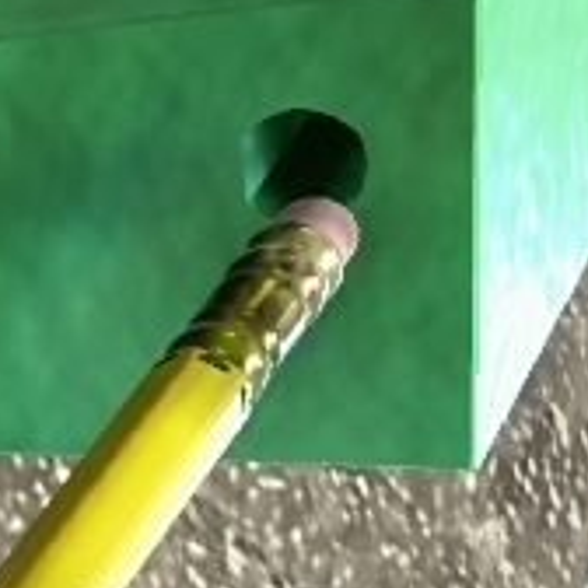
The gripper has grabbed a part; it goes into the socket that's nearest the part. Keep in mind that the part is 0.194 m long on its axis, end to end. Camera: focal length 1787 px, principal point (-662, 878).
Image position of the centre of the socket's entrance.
(298, 168)
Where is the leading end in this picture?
(319, 228)
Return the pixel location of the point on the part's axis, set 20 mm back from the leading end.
(199, 390)
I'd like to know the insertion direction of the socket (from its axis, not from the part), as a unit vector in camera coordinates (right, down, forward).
[0.59, -0.69, 0.43]
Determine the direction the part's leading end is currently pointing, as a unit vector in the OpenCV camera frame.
[0.62, -0.71, 0.33]
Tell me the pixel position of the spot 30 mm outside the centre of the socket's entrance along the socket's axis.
(149, 385)
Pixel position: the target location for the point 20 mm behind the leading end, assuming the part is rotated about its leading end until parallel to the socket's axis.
(222, 375)
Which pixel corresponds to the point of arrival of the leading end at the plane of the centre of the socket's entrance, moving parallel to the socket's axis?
(342, 193)
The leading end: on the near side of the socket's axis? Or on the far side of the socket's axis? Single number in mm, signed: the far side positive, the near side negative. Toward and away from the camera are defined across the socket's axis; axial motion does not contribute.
0.3
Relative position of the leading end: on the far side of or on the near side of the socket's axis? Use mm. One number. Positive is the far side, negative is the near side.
0.3
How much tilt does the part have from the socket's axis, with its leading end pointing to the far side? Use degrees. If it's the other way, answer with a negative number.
-6
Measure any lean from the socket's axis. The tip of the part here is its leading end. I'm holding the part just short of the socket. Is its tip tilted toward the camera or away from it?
Toward the camera.
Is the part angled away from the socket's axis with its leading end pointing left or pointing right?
right
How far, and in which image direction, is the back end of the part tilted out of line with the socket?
2° to the left
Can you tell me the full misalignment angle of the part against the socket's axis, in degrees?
6°
